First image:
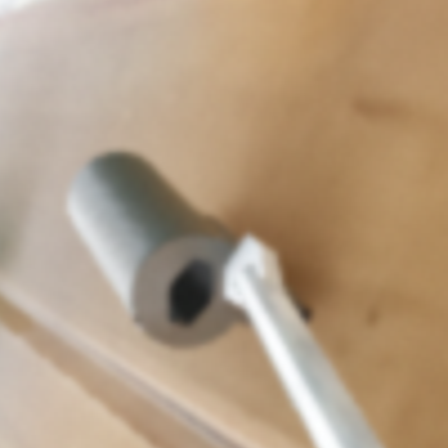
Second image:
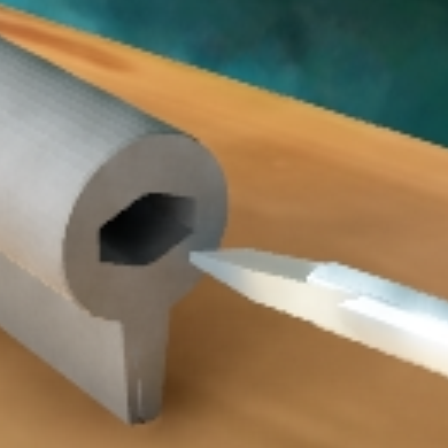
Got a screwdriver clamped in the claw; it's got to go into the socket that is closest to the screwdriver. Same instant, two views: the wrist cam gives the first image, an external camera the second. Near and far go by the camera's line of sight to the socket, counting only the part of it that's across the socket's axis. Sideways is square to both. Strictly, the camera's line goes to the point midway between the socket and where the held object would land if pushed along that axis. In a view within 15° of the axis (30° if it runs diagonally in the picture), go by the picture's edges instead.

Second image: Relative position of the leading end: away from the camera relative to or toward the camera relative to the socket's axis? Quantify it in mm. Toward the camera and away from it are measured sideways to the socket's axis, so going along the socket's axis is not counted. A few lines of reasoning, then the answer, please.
The second image: leading end at [218, 255], socket at [147, 229]
The first image: leading end at [238, 254], socket at [190, 293]
Let g be the gap along the axis, d the offset away from the second image's camera, and s the offset downward in the second image
s ≈ -1.5 mm
In the second image it looks 7.3 mm out along the axis: 0.68 g + 0.73 d = 7.3
In the first image it looks 9.8 mm across the axis (right is positive): 0.99 d - 0.11 s = 9.8
Solving: g = 0.3 mm, d = 9.7 mm
Answer: Away, 9.7 mm

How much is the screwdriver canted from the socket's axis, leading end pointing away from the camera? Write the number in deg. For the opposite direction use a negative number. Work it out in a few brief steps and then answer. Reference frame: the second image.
Leading end at [218, 255]
30 mm back along its center line: [433, 333]
If it were straight, that would be at [433, 383]
The difference has a component of 23.8 px toward the camera
At about 7.47 px/mm, that's 23.8 / 7.47 = 3.2 mm
Its rear end leans asin(3.2 / 30) = 6° that way, so its leading end points away from the camera
Answer: +6

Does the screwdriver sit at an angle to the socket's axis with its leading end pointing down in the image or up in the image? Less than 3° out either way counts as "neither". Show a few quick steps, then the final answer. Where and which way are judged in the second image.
Leading end at [218, 255]
30 mm back along its center line: [433, 333]
If it were straight, that would be at [433, 383]
The difference has a component of 42.3 px up in the image
At about 11.74 px/mm, that's 42.3 / 11.74 = 3.6 mm
Its rear end leans asin(3.6 / 30) = 7° that way, so its leading end points down in the image
Answer: Down
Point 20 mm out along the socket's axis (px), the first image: [227, 339]
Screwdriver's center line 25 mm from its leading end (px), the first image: [265, 301]
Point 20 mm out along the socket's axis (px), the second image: [281, 311]
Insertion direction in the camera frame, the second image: [-0.47, -0.36, 0.81]
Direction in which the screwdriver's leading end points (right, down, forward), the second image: [-0.44, -0.22, 0.87]
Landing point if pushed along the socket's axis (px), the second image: [216, 253]
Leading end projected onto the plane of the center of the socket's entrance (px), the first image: [237, 253]

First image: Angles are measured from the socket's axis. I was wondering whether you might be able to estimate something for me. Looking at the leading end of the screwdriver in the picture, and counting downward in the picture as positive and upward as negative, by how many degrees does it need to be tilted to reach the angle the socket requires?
-3°

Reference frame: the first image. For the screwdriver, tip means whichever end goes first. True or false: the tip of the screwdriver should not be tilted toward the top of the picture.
False
